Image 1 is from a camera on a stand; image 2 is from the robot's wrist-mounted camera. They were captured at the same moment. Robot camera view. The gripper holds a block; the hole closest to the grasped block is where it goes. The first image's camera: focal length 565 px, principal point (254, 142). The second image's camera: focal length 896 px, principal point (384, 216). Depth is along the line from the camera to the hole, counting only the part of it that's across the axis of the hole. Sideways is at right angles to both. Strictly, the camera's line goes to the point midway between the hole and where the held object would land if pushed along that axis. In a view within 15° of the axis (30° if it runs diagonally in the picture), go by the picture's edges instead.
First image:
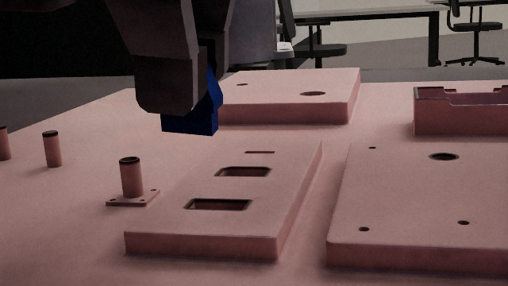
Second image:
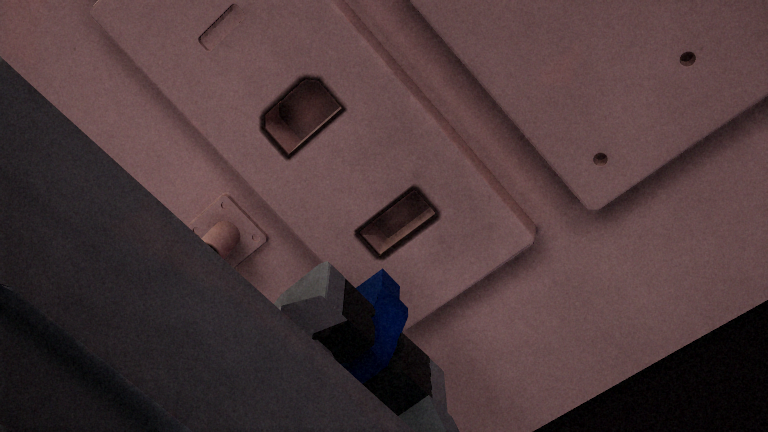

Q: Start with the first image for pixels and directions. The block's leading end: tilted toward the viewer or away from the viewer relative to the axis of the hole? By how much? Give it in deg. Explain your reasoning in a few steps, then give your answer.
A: Leading end at (190, 130)
10 mm back along its center line: (188, 102)
If it were straight, that would be at (187, 100)
The difference has a component of 1.0 px toward the viewer
At about 0.54 px/mm, that's 1.0 / 0.54 = 1.9 mm
Its tail end leans asin(1.9 / 10) = 11° that way, so its leading end points away from the viewer
Final answer: 11 deg away

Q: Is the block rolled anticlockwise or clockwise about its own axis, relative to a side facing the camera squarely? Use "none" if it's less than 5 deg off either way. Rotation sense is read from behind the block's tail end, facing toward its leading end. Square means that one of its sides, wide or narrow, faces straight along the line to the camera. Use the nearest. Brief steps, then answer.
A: Across its leading end, its midline runs from (165, 127) to (215, 132)
Square to the camera, that would run from (163, 131) to (216, 128)
So it's rolled about 22° clockwise
Final answer: clockwise

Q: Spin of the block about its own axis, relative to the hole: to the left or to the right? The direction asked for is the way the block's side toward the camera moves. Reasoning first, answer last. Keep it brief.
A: Across its leading end, its midline runs from (165, 127) to (215, 132)
Matched to the hole, that would run from (165, 128) to (215, 132)
So it's rolled about 2° to the left
Final answer: left

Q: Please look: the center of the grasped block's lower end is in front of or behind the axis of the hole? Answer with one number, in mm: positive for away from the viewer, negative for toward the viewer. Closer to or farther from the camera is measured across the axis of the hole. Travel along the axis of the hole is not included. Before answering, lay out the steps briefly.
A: The first image: leading end at (190, 130), hole at (217, 204)
The second image: leading end at (362, 298), hole at (396, 223)
Let g be the gap along the axis, d the offset away from the first image's camera, and s the offset to the right in the first image
s ≈ -7.2 mm
In the first image it looks 25.3 mm out along the axis: 0.94 g + 0.35 d + 0.01 s = 25.3
In the second image it looks 0.3 mm across the axis (right is positive): -1.0 d + 0.1 s = 0.3
Solving: g = 27.4 mm, d = -1.0 mm
Final answer: -1.0

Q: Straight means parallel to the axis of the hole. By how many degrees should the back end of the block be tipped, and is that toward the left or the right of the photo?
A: 2°, toward the left.

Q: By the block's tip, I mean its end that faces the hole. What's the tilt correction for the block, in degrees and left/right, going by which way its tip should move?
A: 2° right

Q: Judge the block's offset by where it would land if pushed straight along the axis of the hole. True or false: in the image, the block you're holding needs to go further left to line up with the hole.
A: False

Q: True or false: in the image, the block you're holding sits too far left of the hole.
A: True
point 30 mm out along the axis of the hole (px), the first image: (211, 120)
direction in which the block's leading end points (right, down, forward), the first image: [0.01, 0.91, 0.42]
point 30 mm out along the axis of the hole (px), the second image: (370, 278)
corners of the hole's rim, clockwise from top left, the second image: (357, 233), (414, 189), (436, 214), (379, 256)
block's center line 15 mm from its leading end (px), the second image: (359, 335)
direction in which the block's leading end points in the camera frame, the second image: [0.03, -0.46, 0.88]
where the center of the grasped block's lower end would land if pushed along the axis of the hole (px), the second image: (387, 246)
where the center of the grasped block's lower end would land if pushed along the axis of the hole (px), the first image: (197, 207)
